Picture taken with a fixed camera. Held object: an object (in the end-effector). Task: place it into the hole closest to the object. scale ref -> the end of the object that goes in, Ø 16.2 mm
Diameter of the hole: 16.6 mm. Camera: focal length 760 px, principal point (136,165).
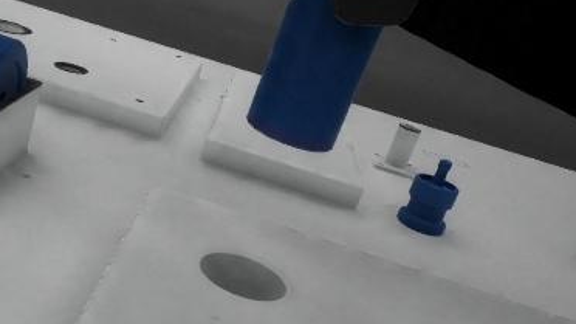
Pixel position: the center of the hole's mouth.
(243,275)

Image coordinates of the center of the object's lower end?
(288,134)

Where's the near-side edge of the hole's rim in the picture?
(236,294)

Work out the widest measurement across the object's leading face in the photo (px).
92 px

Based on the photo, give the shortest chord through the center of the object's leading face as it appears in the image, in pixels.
21 px

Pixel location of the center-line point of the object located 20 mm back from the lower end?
(331,26)

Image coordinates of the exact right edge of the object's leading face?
(331,151)

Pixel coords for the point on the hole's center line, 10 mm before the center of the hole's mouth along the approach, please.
(259,229)

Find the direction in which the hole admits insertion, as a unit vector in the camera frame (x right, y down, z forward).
[-0.26, 0.90, 0.34]

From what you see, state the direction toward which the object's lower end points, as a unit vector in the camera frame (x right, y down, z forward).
[-0.30, 0.90, 0.33]

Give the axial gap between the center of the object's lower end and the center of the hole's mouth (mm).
28 mm

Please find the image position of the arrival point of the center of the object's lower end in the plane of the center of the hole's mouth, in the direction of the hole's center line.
(239,270)

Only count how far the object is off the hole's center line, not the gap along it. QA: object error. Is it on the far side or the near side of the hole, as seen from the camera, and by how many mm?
Far side, 1 mm

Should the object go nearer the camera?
Yes

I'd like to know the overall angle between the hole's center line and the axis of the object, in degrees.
2.3°
